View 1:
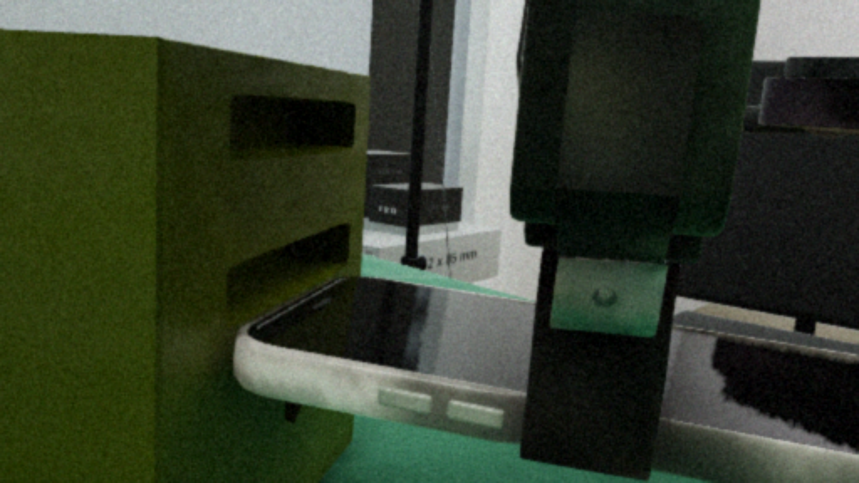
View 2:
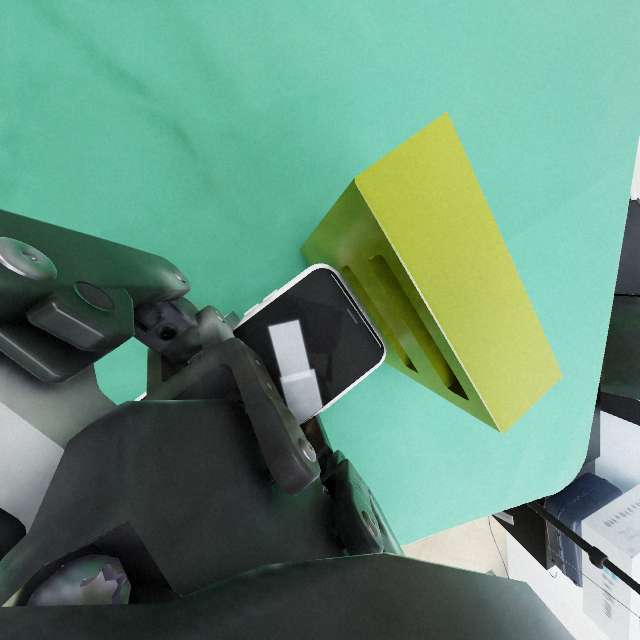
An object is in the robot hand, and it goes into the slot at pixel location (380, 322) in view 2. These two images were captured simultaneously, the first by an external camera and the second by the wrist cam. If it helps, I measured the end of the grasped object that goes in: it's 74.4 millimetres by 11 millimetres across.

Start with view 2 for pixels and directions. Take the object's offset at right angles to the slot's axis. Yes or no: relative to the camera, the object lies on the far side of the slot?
Yes
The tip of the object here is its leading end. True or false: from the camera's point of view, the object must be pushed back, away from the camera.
False
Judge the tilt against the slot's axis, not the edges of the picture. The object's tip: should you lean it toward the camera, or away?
away
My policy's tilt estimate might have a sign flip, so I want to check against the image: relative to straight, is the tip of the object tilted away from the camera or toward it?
The tip is tilted toward the camera.
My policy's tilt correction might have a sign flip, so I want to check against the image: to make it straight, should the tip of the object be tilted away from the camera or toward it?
The tip should be tilted away from the camera.
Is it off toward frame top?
Yes
